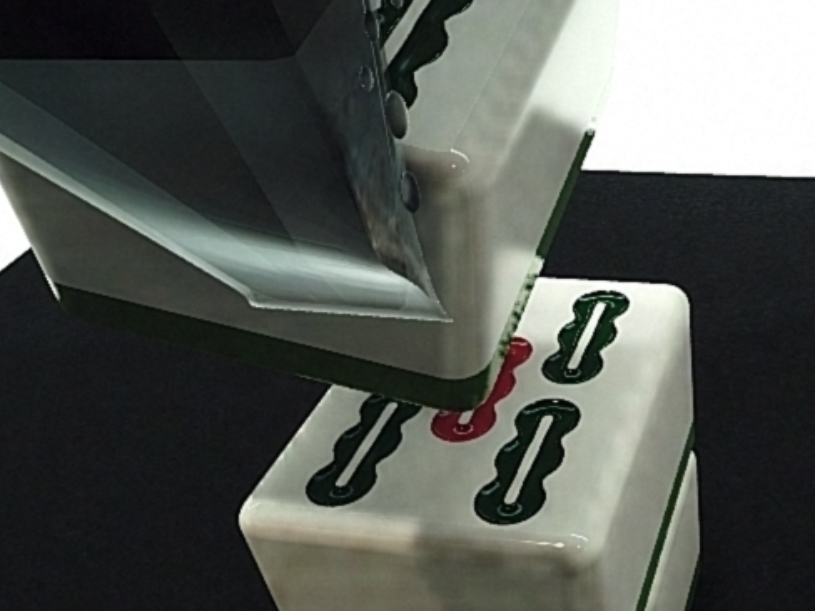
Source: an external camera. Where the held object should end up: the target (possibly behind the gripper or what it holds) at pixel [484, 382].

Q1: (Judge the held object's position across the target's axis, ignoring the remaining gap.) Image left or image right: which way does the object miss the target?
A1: Image left
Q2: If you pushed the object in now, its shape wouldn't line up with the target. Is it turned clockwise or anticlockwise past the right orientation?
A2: It's turned anticlockwise past it.
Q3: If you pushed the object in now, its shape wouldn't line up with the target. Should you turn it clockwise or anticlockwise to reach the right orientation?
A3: Turn it clockwise.
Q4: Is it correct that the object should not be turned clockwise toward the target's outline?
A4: No
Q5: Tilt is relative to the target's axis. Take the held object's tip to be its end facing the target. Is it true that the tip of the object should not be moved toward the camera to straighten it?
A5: No
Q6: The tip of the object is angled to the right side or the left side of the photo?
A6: It is angled to the left side.
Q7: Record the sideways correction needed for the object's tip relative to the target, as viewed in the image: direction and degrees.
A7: Right, 6.3°
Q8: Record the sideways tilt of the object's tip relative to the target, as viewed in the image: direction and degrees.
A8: Left, 6.3°
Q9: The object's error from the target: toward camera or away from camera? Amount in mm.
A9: Away from camera, 2.9 mm.
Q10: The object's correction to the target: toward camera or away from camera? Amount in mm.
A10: Toward camera, 2.9 mm.
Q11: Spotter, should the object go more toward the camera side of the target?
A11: Yes
